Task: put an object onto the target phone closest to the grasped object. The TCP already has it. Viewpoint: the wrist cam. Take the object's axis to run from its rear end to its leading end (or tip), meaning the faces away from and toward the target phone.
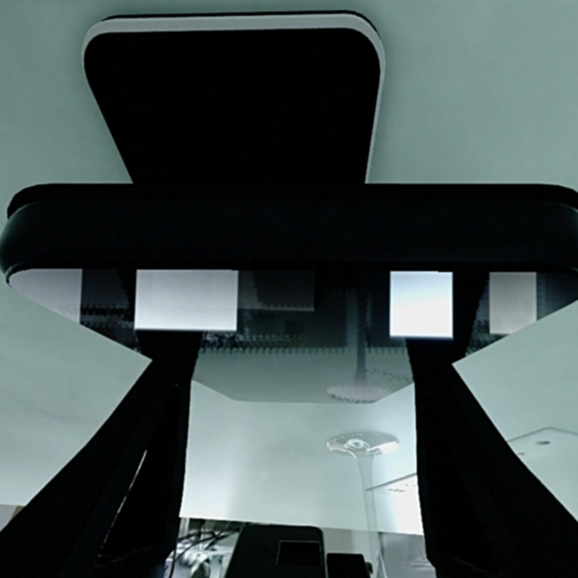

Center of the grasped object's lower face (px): (302, 349)
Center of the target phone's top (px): (263, 286)
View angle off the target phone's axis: 45°
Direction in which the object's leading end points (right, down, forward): [0.02, -0.93, 0.36]
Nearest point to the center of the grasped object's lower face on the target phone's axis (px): (256, 340)
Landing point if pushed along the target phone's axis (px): (303, 296)
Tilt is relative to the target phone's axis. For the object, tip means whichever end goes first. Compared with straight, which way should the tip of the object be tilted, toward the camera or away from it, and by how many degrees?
Away from the camera, 19°
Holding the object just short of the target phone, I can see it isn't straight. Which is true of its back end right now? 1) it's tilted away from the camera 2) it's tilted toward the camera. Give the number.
1
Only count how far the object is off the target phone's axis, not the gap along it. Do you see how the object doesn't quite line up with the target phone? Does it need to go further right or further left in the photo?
It needs to go further left.
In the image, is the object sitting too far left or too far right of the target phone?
Right
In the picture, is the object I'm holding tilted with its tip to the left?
Yes
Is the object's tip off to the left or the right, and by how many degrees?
The left, 2°
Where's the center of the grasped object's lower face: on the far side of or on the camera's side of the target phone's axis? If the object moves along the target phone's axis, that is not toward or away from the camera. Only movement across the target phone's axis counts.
Far side
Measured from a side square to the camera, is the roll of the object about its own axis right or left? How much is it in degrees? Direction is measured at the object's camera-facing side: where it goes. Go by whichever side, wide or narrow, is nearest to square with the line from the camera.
Left, 1°
